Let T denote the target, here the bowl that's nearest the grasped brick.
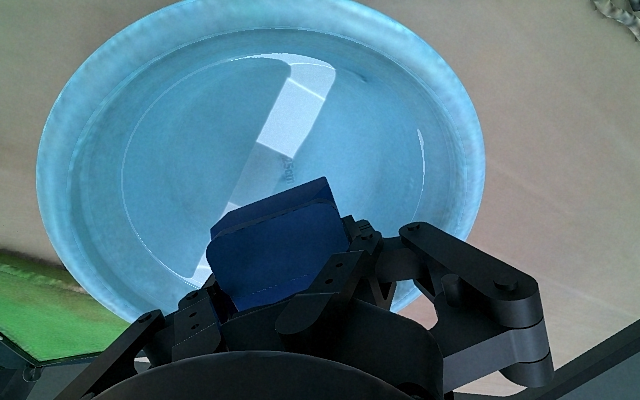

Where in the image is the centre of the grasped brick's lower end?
[293, 242]

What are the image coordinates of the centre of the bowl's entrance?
[288, 228]

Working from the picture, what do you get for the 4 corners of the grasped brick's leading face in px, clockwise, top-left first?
[223, 211], [325, 175], [359, 272], [265, 304]

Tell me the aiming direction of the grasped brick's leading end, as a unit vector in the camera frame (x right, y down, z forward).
[-0.04, -0.22, 0.98]

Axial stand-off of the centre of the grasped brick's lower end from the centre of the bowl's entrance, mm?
16.3 mm

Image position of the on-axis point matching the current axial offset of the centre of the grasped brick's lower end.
[290, 245]

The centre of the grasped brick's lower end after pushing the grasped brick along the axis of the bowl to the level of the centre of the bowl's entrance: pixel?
[291, 226]

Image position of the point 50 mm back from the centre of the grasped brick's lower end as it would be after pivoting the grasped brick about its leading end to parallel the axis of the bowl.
[303, 313]

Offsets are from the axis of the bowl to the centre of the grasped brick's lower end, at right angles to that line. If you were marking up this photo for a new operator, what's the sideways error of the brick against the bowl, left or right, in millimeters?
Right, 2.1 mm

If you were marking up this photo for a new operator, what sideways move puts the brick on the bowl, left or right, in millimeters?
Left, 2.1 mm

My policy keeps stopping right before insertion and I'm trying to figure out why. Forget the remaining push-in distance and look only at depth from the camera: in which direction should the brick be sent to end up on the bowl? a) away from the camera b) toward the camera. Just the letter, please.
a

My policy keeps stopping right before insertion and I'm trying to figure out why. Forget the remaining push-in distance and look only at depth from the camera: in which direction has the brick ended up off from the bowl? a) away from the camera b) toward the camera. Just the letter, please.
b

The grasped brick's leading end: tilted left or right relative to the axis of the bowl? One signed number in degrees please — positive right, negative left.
+6

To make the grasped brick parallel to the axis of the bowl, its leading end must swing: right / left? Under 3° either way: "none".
left

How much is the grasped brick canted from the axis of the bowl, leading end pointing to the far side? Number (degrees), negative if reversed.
+22
